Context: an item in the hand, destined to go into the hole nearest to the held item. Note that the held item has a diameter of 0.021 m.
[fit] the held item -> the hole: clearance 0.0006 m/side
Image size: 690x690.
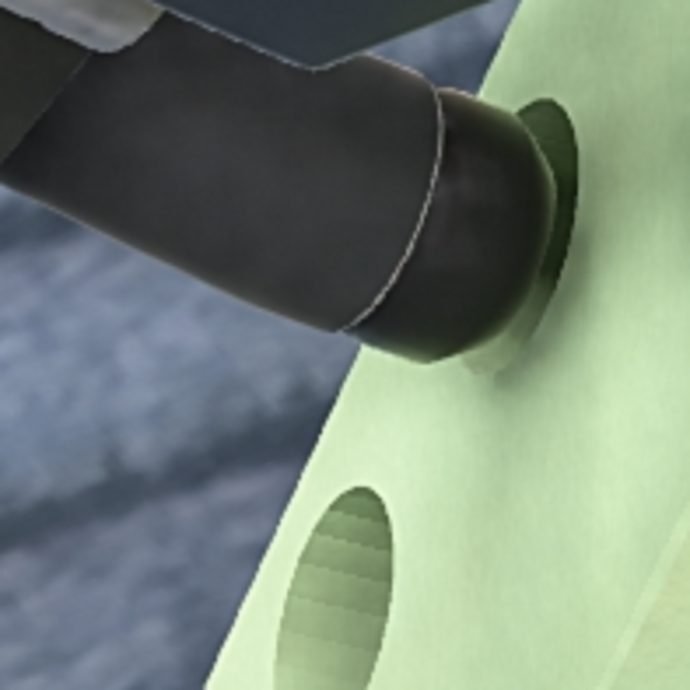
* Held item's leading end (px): (518, 258)
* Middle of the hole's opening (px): (512, 236)
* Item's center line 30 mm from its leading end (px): (177, 129)
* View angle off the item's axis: 66°
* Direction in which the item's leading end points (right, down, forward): [0.88, 0.33, 0.35]
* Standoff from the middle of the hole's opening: 1.7 mm
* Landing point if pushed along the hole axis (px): (538, 263)
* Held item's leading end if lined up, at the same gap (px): (493, 231)
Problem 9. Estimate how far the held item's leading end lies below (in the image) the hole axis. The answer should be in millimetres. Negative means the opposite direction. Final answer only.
1.5
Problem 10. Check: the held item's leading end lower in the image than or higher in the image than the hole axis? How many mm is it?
Lower, 1.5 mm
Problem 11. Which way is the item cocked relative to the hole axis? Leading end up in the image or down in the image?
Down
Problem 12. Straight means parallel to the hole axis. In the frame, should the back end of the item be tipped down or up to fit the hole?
down
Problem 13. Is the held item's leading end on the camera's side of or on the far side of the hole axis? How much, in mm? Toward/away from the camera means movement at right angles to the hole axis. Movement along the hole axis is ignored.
Camera's side, 6.2 mm
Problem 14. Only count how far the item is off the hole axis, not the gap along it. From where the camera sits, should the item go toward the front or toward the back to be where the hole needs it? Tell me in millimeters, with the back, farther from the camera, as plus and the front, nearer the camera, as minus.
+6.2 mm
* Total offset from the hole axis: 6.4 mm
